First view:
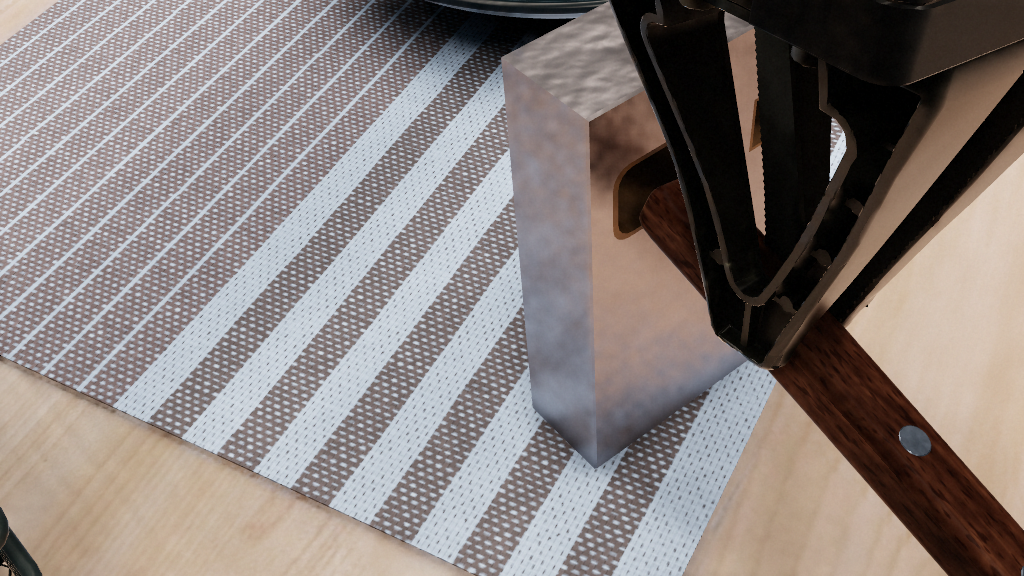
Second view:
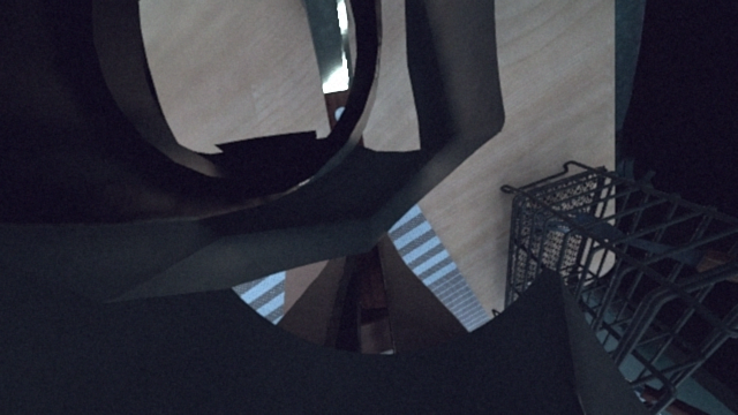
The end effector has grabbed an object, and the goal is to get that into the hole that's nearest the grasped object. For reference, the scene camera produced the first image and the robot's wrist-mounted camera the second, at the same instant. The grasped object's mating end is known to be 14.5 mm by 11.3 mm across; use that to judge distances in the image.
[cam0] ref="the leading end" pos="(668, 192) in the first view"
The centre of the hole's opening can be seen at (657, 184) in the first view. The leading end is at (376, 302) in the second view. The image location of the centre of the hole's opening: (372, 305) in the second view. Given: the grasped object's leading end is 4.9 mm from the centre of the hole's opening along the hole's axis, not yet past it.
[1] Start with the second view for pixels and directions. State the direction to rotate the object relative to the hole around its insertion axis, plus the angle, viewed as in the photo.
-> counterclockwise, 12°

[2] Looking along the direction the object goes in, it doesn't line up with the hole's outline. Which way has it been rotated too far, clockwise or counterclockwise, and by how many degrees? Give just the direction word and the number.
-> clockwise 12

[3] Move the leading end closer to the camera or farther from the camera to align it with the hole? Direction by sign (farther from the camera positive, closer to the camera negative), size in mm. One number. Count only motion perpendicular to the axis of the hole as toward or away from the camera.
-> 2.3

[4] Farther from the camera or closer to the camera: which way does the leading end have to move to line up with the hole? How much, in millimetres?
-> 2.3 mm farther

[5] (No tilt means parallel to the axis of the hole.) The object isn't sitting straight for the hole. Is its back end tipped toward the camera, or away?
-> Away

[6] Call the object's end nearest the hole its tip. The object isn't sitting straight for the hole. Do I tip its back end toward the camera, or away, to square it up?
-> Toward
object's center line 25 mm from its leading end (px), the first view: (754, 290)
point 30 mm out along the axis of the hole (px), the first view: (773, 269)
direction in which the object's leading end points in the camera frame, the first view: [-0.57, -0.73, 0.38]
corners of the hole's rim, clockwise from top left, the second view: (351, 297), (386, 287), (396, 313), (357, 325)
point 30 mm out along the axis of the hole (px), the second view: (363, 265)
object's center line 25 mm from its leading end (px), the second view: (369, 259)
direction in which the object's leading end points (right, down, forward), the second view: [0.15, 0.93, 0.32]
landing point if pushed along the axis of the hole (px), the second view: (377, 308)
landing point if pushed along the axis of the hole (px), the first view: (650, 179)

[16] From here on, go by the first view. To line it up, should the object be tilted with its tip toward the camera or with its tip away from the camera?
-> Tilt it 10° with its tip away from the camera.

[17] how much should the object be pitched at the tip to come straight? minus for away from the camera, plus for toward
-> -10°

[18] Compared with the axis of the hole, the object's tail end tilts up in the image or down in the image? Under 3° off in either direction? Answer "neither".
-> down

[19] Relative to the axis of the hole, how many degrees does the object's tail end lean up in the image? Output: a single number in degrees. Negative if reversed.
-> -11
